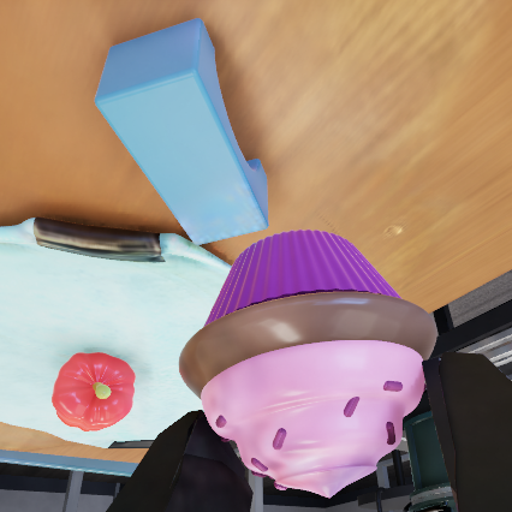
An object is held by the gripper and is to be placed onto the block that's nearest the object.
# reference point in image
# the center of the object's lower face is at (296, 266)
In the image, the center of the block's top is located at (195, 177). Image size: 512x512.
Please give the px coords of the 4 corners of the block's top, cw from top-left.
(90, 102), (195, 69), (270, 230), (195, 247)
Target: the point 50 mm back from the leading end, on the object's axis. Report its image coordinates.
(328, 486)
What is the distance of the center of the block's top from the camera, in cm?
15.3 cm
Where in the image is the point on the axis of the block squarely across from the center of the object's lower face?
(184, 310)
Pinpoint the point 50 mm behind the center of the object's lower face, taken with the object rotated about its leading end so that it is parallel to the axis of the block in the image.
(311, 484)
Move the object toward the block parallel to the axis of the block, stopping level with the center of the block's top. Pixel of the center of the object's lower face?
(286, 129)
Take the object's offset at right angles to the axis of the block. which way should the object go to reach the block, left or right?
left
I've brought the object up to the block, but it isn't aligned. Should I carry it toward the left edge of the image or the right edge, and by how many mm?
The left edge, 27.4 mm
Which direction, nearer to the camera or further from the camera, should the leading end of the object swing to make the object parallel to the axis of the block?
further
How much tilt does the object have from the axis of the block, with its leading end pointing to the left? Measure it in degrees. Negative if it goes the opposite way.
+4.5
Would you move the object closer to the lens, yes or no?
No
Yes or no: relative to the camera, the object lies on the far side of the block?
No
